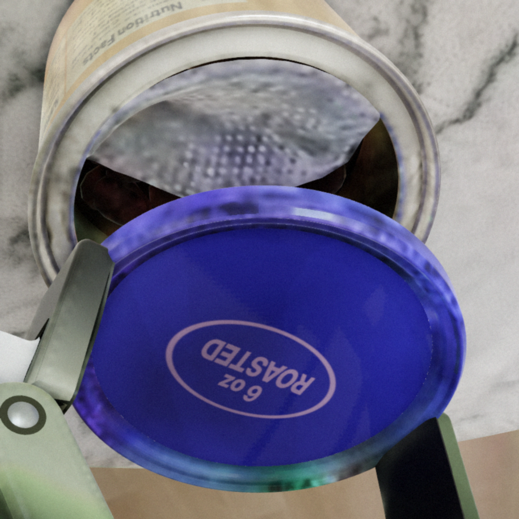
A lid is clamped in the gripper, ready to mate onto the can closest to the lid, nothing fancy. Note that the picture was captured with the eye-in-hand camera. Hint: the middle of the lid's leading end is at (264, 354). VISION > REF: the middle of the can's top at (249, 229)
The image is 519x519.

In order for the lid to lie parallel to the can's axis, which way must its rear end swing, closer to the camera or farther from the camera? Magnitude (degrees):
Farther, 3°

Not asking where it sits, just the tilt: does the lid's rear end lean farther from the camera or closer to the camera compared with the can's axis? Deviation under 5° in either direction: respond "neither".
neither

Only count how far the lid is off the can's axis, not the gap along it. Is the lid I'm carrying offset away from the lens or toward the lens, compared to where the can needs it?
It's offset away from the lens.

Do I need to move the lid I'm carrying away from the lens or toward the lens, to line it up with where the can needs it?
I need to move it toward the lens.

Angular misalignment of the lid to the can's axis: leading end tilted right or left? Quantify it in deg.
Right, 12°

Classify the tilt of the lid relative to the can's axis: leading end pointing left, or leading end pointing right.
Right

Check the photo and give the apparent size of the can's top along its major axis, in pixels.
420 px

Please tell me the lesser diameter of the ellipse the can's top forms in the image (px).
349 px

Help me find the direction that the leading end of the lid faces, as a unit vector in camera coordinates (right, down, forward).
[-0.04, -0.64, 0.77]

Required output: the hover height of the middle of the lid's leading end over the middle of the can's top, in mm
10.8 mm

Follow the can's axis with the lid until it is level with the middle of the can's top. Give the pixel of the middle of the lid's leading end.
(253, 322)

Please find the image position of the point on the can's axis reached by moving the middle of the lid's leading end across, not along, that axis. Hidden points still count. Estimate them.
(260, 259)
